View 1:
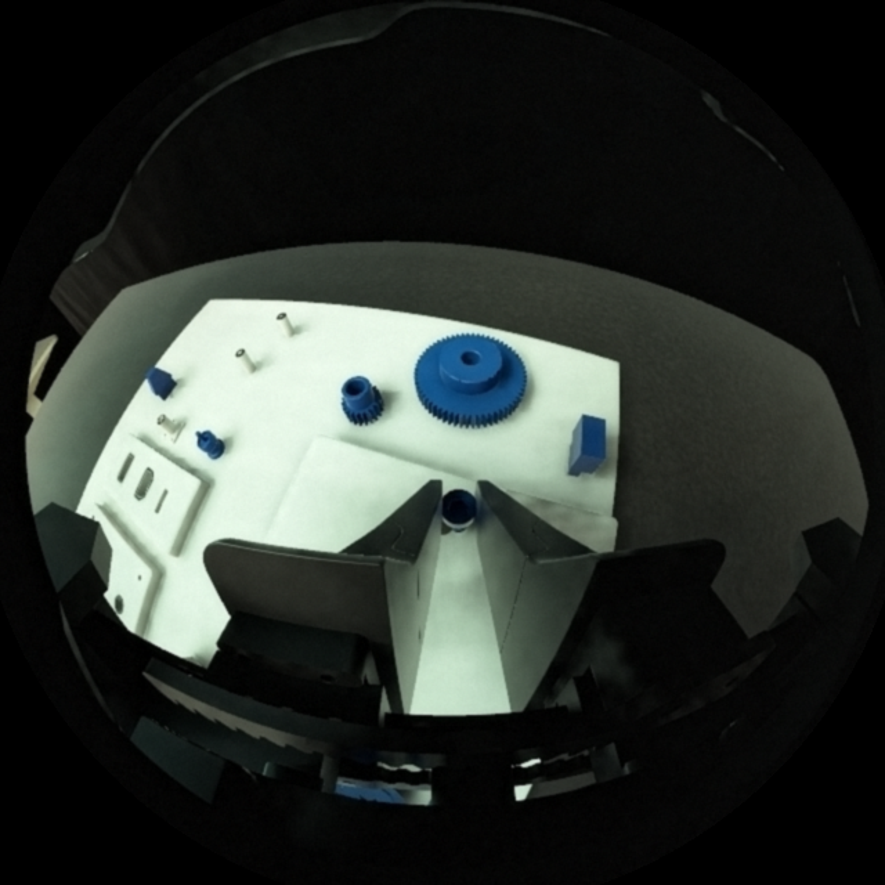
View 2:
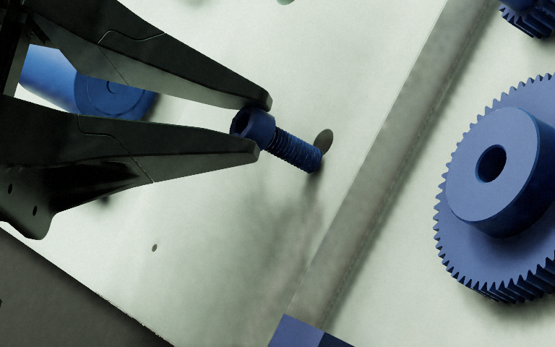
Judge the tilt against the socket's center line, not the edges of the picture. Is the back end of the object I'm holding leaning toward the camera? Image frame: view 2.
No.
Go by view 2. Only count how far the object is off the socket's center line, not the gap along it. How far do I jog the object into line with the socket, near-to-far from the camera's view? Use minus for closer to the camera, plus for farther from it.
+2.4 mm
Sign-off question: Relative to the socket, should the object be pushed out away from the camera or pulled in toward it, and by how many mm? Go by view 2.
Out away from the camera, 2.4 mm
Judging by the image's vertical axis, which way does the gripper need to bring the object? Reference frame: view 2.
Up
